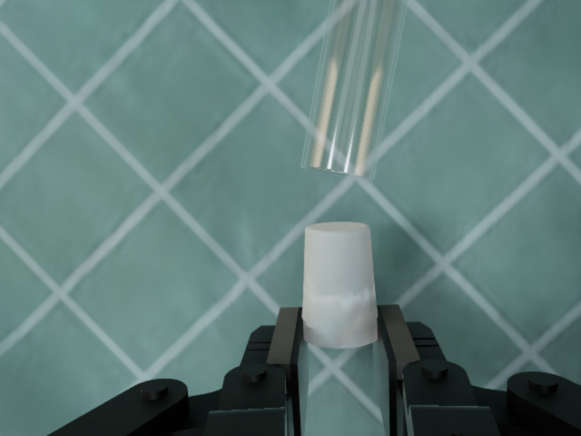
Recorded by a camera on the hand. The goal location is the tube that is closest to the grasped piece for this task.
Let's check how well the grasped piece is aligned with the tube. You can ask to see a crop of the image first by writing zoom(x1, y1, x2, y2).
zoom(200, 110, 460, 370)
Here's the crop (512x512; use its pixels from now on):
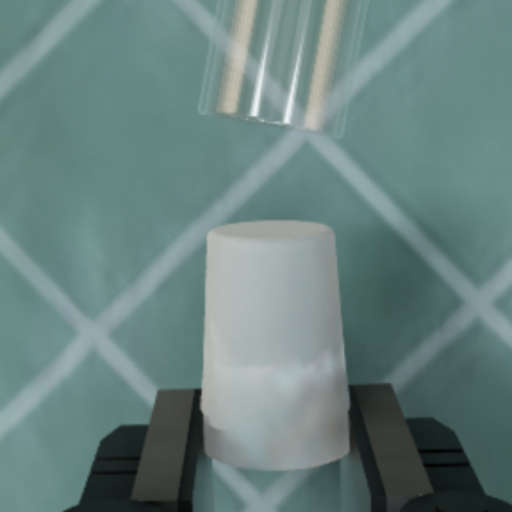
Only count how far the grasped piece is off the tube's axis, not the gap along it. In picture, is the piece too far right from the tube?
Yes
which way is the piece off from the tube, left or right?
right
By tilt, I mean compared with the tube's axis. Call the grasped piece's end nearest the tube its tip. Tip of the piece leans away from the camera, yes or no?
No
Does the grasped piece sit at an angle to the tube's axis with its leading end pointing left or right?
Left
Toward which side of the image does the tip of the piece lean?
Left
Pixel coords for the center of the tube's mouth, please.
x=269, y=125
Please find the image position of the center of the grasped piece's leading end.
x=270, y=228
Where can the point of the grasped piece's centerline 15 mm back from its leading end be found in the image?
x=273, y=345
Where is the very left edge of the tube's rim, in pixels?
x=203, y=113
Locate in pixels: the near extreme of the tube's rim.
x=269, y=124
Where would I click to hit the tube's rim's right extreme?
x=336, y=137
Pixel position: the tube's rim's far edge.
x=270, y=125
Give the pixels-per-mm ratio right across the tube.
7.4
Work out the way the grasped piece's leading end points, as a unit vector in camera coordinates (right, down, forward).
[-0.04, -0.99, -0.13]
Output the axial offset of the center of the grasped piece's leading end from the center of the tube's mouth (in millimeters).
12.7
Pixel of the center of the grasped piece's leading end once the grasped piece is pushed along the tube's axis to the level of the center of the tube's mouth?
x=289, y=128
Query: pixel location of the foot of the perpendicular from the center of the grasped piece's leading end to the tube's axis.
x=252, y=217
